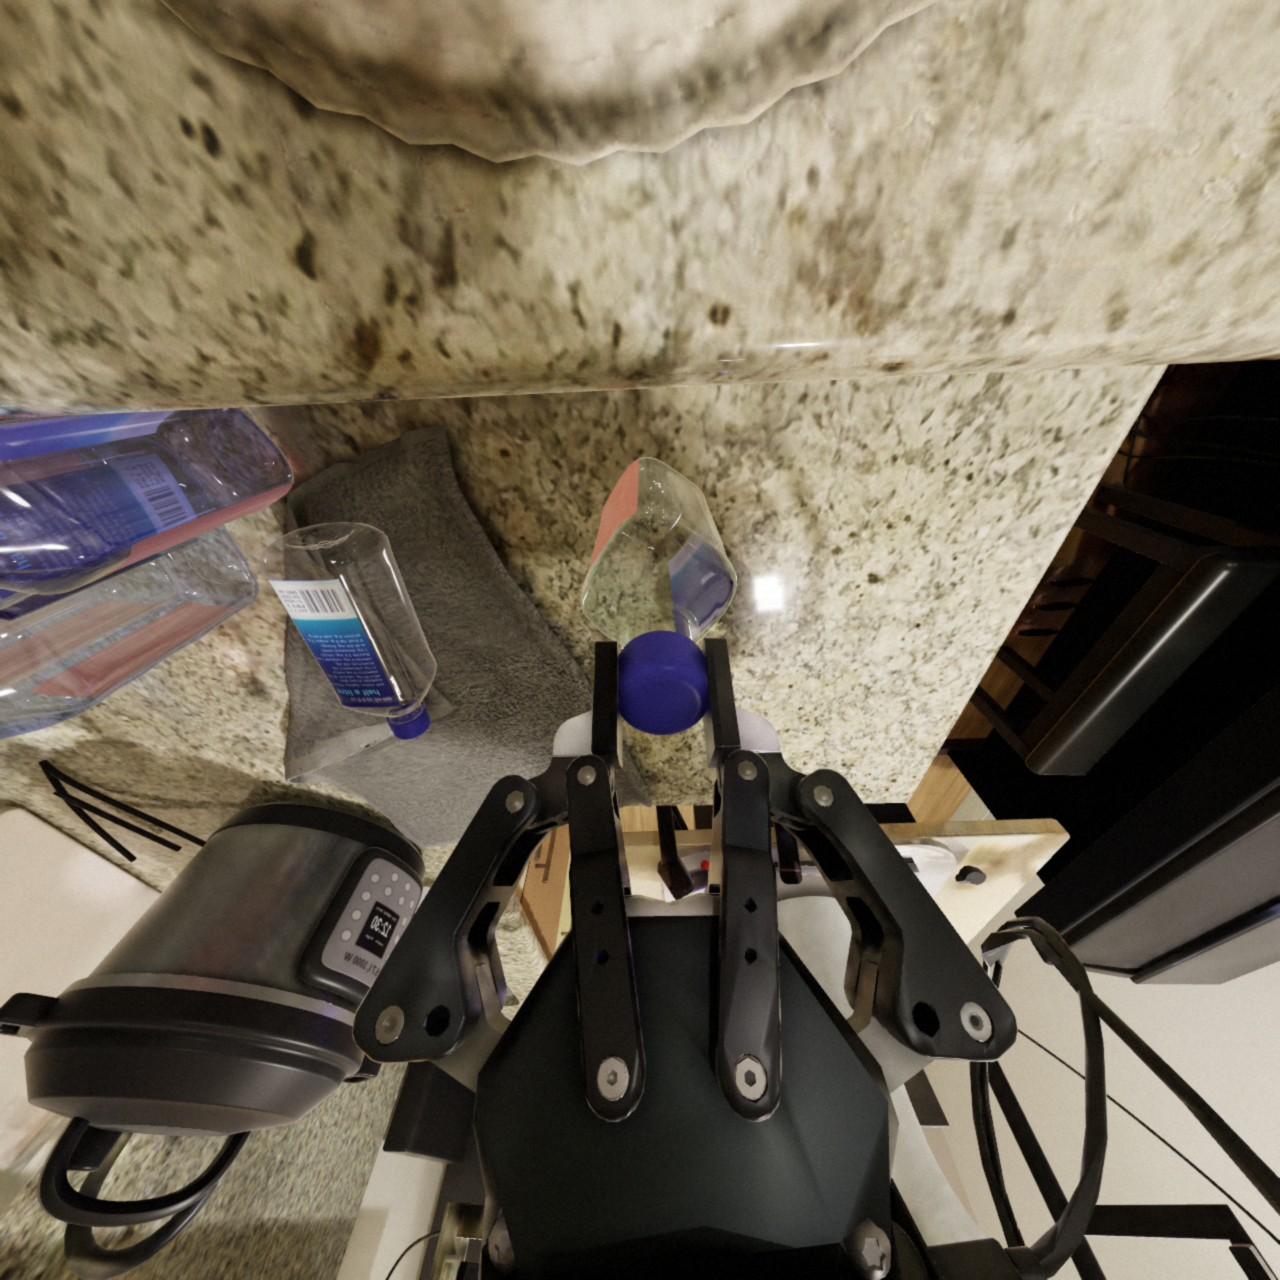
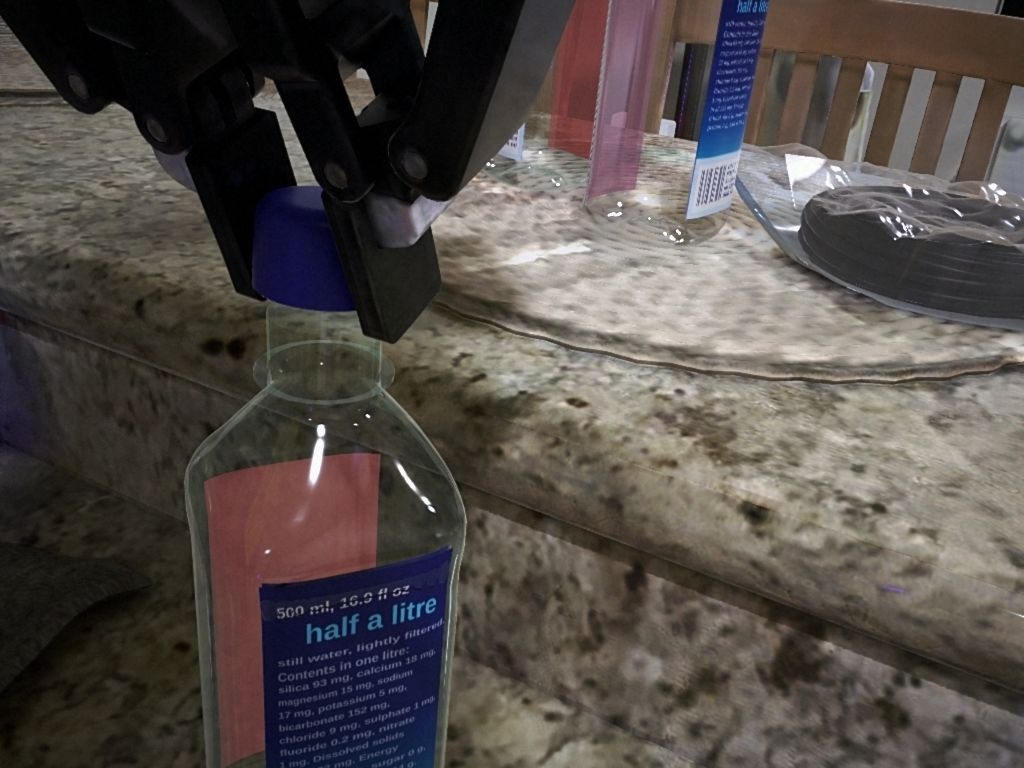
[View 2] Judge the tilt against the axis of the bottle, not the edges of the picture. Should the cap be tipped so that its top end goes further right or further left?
left
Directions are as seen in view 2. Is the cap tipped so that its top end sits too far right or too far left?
right
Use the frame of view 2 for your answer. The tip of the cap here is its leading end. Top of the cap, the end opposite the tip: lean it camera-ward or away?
Camera-ward
